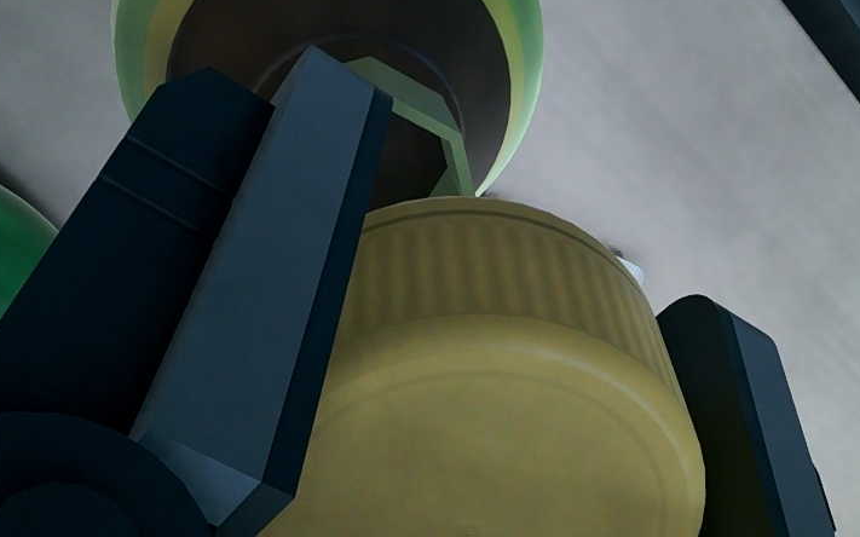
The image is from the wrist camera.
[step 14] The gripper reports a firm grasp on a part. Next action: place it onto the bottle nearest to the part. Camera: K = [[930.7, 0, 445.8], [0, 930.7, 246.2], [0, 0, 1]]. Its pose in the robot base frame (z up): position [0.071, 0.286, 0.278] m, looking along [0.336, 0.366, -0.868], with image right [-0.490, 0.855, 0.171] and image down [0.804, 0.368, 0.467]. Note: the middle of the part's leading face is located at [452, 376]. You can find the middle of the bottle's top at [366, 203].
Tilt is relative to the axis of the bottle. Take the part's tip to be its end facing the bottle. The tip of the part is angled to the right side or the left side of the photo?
It is angled to the right side.

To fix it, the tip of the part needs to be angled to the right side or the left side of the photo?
It needs to be angled to the left side.

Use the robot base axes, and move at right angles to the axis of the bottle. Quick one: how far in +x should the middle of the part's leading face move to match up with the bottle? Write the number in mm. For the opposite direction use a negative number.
4.0

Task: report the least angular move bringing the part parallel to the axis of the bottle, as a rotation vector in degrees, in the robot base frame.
[-6, -3, 0]

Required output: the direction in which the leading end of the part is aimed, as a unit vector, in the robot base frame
[-0.06, 0.10, -0.99]

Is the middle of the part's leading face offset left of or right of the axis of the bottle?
Right

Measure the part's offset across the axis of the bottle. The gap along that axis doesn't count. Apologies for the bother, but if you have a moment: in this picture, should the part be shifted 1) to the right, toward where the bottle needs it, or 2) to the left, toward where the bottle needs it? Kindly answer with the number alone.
2

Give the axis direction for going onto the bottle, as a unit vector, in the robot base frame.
[0.00, 0.00, -1.00]

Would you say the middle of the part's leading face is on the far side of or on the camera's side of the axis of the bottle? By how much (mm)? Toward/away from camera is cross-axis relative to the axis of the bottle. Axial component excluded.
Camera's side, 2.2 mm

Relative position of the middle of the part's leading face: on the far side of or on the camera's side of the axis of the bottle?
Camera's side

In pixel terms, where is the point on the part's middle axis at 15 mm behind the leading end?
[467, 518]

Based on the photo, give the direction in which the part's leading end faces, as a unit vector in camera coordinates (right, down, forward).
[-0.06, -0.47, 0.88]

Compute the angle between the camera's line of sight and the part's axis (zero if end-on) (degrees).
36 degrees

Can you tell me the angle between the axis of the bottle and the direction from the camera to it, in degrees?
26 degrees

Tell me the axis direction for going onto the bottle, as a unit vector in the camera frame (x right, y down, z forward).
[-0.17, -0.47, 0.87]

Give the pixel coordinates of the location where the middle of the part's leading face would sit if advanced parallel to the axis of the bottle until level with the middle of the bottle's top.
[393, 179]

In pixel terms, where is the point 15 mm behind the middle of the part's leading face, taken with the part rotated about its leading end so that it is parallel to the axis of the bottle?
[494, 516]

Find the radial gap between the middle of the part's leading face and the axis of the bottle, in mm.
4.2 mm

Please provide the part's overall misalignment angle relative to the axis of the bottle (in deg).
6 degrees
